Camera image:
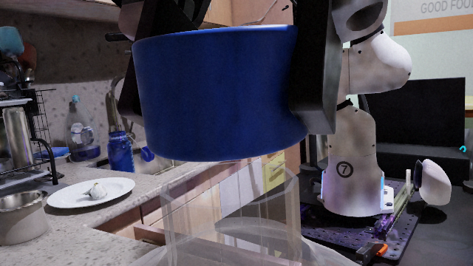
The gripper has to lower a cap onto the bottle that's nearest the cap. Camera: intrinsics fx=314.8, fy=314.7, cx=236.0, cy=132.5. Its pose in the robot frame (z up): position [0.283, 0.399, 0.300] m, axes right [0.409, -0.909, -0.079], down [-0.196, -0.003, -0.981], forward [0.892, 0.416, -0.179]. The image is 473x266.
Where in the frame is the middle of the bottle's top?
x=228, y=180
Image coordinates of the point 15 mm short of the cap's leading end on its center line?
x=222, y=81
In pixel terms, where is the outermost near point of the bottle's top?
x=230, y=208
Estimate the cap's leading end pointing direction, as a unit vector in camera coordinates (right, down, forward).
[0.09, 0.97, 0.23]
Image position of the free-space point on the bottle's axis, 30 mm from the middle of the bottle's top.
x=218, y=65
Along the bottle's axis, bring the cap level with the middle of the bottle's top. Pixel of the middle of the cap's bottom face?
x=231, y=177
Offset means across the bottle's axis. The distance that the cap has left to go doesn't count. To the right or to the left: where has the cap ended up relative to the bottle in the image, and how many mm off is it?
To the right, 0.9 mm
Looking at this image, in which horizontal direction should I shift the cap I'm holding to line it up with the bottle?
To the left.
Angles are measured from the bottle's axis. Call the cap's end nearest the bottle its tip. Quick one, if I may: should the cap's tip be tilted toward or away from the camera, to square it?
Toward
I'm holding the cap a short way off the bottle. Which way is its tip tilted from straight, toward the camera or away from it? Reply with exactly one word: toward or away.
away
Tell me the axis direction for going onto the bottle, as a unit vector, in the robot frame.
[0.00, 0.00, -1.00]
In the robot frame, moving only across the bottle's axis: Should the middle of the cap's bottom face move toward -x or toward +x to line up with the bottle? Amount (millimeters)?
2.5 mm -x
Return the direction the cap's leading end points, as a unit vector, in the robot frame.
[0.06, 0.01, -1.00]
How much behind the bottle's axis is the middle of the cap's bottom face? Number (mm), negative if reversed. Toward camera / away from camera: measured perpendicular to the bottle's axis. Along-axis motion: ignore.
2.3
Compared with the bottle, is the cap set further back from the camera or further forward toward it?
Further back
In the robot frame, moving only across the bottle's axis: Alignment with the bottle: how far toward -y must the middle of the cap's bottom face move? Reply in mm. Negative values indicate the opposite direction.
0.3
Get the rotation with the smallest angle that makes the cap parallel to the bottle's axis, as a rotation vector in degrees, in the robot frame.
[-1, 3, 0]
